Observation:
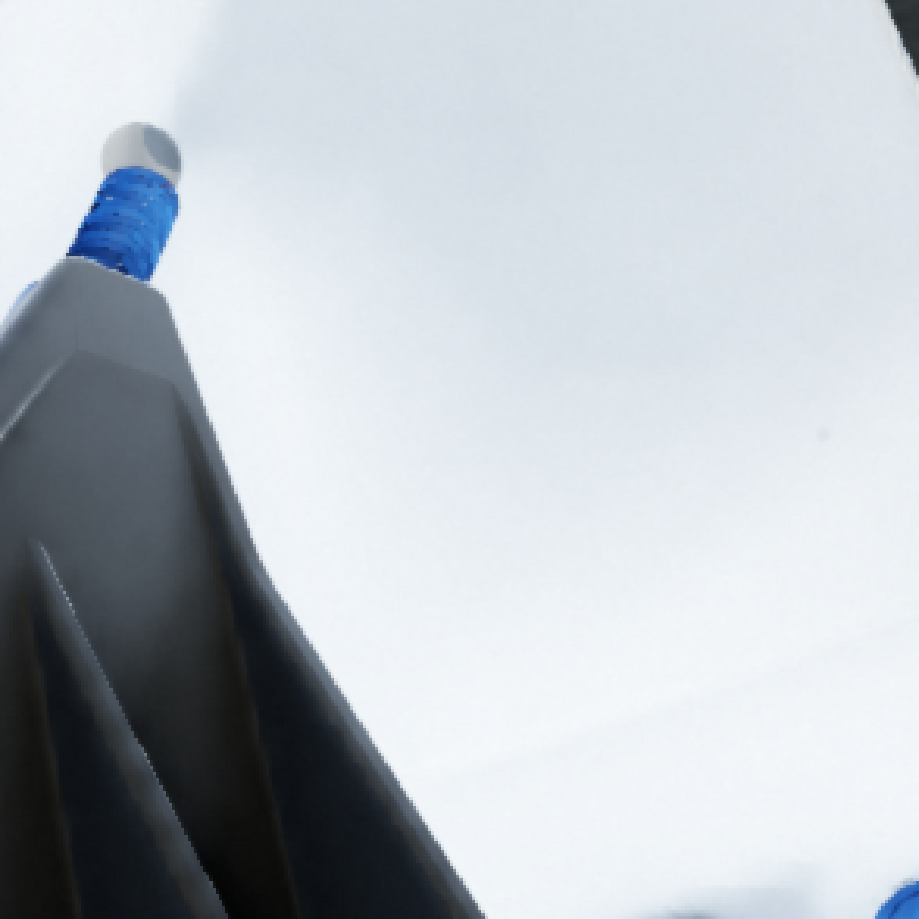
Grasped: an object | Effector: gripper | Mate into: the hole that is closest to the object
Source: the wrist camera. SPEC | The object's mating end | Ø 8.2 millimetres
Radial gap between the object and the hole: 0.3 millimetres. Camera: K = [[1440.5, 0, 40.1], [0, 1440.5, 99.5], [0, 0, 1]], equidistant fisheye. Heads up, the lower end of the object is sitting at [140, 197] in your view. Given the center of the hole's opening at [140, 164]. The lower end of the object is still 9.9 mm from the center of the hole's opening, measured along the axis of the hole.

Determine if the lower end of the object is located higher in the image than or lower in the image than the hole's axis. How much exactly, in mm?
0.5 mm lower
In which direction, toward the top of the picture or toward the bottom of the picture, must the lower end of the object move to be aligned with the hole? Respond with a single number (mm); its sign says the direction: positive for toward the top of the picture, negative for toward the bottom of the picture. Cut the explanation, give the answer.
0.5
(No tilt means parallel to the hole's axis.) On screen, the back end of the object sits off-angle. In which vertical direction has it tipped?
Down
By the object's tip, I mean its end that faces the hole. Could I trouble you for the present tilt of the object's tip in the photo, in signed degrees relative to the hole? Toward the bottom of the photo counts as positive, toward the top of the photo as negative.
-19.8°
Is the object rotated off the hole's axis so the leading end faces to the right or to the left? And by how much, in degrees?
2.6° left
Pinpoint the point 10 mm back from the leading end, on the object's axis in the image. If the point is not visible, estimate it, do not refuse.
[112, 259]
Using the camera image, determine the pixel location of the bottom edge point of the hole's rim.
[140, 204]
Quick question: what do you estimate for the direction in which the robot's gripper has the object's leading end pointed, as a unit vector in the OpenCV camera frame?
[0.32, -0.53, 0.79]
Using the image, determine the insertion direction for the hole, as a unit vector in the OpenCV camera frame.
[0.38, -0.21, 0.90]
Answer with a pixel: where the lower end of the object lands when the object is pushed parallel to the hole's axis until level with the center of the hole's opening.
[170, 172]
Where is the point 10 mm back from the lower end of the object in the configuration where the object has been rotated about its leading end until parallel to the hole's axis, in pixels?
[106, 226]
